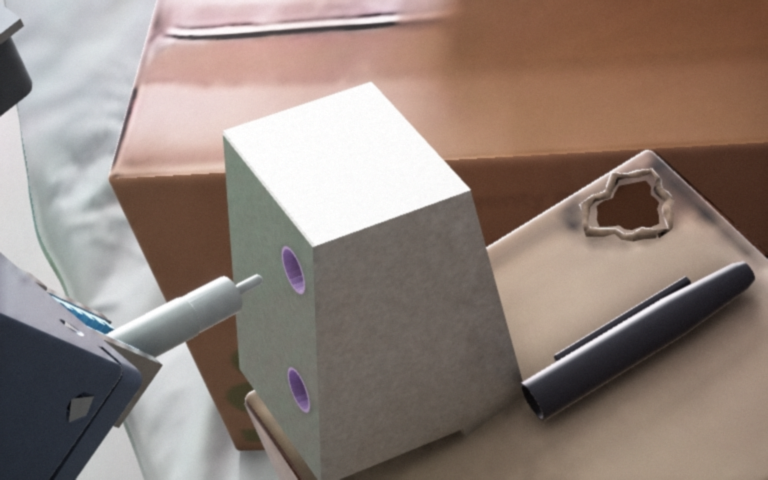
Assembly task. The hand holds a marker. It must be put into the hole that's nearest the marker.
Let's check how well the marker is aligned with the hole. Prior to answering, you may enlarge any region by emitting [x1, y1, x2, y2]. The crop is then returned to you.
[110, 180, 320, 390]
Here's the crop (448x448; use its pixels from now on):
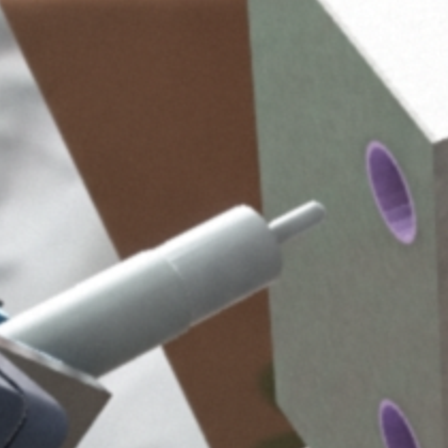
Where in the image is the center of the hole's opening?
(390, 192)
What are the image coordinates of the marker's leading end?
(322, 209)
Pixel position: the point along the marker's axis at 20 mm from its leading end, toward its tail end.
(179, 284)
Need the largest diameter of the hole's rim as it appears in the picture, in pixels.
95 px
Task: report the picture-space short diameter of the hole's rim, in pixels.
30 px
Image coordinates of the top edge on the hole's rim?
(374, 146)
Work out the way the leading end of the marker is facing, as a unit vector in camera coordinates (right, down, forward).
[0.72, -0.39, 0.57]
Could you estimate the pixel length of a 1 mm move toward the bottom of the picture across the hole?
9.1
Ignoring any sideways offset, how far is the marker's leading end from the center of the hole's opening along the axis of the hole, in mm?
10 mm
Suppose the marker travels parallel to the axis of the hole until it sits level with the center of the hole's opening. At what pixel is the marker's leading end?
(401, 180)
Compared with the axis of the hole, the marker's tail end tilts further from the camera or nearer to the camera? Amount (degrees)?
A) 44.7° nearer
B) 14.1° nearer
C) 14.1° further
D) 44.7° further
B
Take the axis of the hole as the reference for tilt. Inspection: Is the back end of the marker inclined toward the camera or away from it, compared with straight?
The back end is inclined 14.1° toward the camera.
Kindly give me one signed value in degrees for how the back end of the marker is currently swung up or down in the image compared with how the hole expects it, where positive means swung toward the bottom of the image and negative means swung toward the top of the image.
+6.6°
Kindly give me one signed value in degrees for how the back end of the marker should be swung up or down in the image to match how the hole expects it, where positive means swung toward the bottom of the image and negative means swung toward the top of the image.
-6.6°
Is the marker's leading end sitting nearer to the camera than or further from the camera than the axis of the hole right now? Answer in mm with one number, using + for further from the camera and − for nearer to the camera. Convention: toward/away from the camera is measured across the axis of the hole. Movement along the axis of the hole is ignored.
-5
